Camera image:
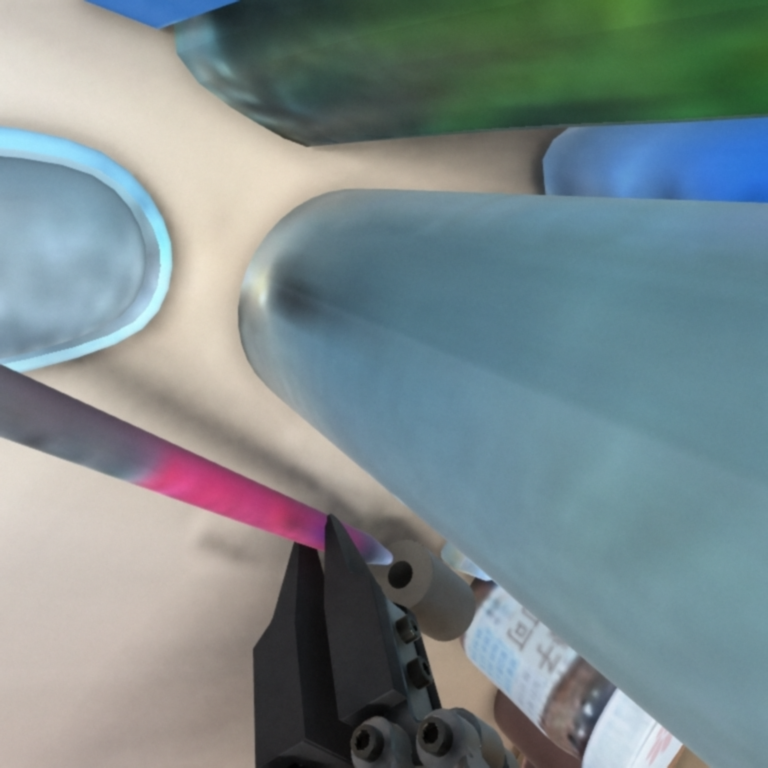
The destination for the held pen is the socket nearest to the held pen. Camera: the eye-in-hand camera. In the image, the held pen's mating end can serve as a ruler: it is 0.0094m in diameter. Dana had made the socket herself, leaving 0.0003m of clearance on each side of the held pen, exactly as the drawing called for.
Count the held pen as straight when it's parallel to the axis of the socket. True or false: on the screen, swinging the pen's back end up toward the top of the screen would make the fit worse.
False
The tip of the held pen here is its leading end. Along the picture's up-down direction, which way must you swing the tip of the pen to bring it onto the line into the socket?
Downward
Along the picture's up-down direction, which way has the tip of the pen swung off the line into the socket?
Upward
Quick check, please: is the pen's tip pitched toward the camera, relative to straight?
No
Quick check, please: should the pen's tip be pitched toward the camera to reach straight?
Yes
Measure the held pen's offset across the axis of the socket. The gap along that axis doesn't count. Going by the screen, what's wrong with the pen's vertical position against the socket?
It's high
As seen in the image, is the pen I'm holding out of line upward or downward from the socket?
upward
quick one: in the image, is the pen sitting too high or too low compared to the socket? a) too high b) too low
a
